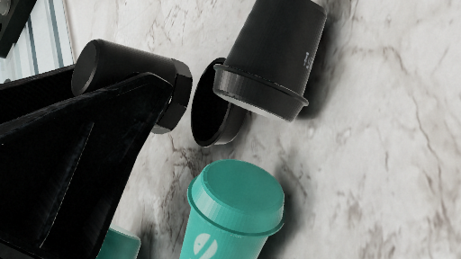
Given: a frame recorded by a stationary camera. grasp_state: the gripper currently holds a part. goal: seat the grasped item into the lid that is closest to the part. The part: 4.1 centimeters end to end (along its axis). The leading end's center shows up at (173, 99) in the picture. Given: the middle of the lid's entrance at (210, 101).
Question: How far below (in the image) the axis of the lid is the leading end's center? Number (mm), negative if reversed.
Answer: 2.7
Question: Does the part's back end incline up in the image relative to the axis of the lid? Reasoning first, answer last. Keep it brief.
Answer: Leading end at (173, 99)
30 mm back along its center line: (108, 76)
If it were straight, that would be at (106, 83)
The difference has a component of 7.6 px up in the image
At about 2.52 px/mm, that's 7.6 / 2.52 = 3.0 mm
Its back end leans asin(3.0 / 30) = 6° that way, so its leading end points down in the image
Final answer: Yes
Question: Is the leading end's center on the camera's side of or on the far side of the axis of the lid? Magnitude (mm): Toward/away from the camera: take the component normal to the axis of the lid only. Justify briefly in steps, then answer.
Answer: Leading end at (173, 99), lid at (210, 101)
Gap along the axis ≈ 8.1 mm
Pushed straight in, it lands at (190, 103)
Its miss has a component of 19.0 px away from the camera
Scale that way ≈ 1.04 px/mm
Offset = 19.0 / 1.04 = 18.3 mm
Final answer: Far side, 18.3 mm
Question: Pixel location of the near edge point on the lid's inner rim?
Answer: (228, 105)
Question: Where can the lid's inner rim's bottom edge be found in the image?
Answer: (201, 141)
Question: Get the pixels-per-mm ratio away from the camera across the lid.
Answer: 1.1
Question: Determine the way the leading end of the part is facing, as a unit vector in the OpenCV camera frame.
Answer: [0.84, 0.30, 0.46]
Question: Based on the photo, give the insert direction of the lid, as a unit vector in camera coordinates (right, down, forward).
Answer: [0.87, 0.21, 0.44]
